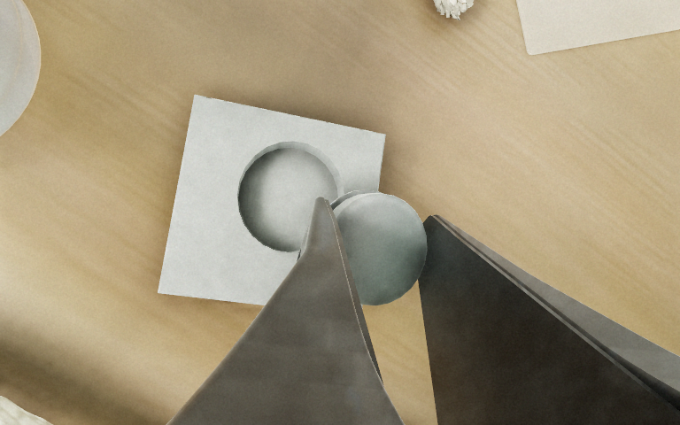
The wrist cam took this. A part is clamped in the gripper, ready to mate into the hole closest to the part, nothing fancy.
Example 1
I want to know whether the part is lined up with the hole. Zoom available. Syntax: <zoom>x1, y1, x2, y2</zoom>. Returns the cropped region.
<zoom>150, 25, 550, 425</zoom>
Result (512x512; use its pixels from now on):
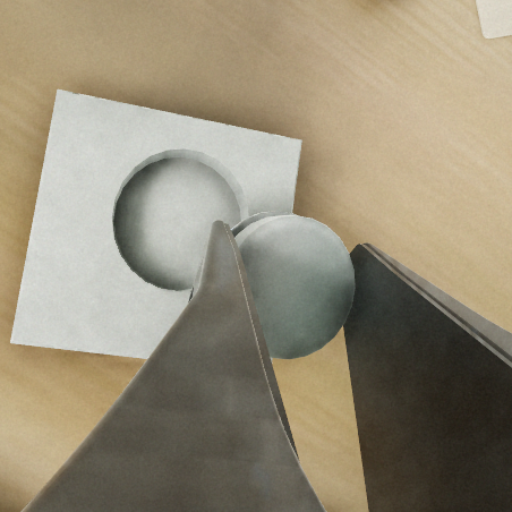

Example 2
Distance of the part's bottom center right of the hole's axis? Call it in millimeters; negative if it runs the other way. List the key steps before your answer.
Bottom at (272,280), hole at (182,219)
Gap along the axis ≈ 2.6 mm
Pushed straight in, it lands at (269,280)
Its miss has a component of 87.0 px right
Scale that way ≈ 4.36 px/mm
Offset = 87.0 / 4.36 = 20.0 mm
=> 20.0

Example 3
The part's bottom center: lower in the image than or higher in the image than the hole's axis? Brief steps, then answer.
Bottom at (272,280), hole at (182,219)
Gap along the axis ≈ 2.6 mm
Pushed straight in, it lands at (269,280)
Its miss has a component of 59.8 px down in the image
Scale that way ≈ 4.42 px/mm
Offset = 59.8 / 4.42 = 13.5 mm
=> Lower

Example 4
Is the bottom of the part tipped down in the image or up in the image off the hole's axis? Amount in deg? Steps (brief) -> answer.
Bottom at (272,280)
10 mm back along its center line: (288,286)
If it were straight, that would be at (285,280)
The difference has a component of 6.4 px down in the image
At about 4.87 px/mm, that's 6.4 / 4.87 = 1.3 mm
Its top leans asin(1.3 / 10) = 7° that way, so its bottom points up in the image
=> 7° up

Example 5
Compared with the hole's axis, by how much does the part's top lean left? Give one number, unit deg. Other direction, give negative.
-4

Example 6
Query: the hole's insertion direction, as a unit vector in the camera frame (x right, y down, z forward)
[-0.21, 0.07, 0.97]

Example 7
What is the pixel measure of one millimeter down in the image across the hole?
4.5

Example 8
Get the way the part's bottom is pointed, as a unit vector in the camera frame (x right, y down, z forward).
[-0.27, -0.06, 0.96]

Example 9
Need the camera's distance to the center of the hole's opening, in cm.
12.0 cm

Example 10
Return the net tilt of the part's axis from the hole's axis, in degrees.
8

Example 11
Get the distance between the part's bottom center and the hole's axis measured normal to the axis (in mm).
24.1
